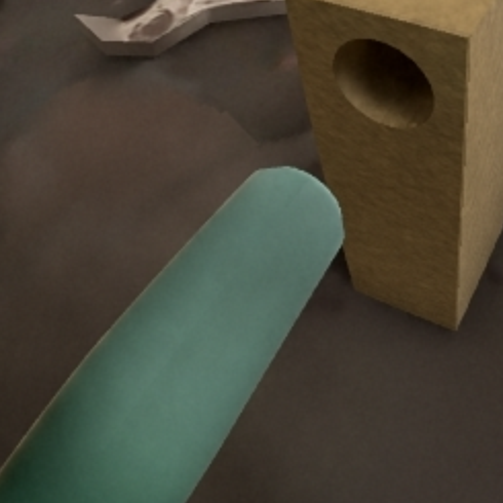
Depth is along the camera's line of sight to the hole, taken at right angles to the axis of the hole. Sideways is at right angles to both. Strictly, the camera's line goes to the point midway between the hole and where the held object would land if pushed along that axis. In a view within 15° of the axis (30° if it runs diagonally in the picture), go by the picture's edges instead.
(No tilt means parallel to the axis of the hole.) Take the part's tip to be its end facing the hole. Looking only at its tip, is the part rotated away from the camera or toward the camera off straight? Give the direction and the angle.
Away from the camera, 7°

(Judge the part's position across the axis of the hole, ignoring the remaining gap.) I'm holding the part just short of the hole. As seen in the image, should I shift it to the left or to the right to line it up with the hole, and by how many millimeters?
To the left, 1 mm
